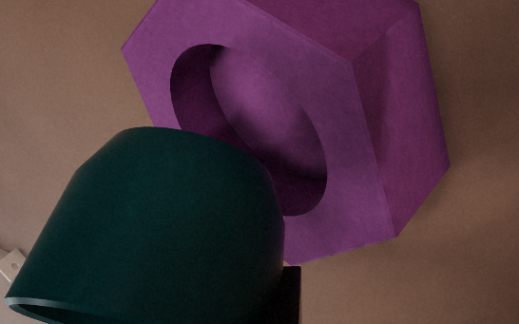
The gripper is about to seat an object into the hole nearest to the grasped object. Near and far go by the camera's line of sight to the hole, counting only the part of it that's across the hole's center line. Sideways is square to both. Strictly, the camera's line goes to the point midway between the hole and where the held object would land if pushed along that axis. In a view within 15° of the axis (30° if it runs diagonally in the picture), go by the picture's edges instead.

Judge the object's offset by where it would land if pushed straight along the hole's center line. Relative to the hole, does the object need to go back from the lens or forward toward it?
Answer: Forward toward the lens, 0.9 mm.
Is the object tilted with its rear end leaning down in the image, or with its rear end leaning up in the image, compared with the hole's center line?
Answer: Down
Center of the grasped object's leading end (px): (191,164)
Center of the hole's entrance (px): (243,134)
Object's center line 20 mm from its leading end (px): (171,236)
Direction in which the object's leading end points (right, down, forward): [0.19, -0.86, 0.47]
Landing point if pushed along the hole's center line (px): (235,128)
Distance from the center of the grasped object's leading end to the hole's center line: 2.8 mm
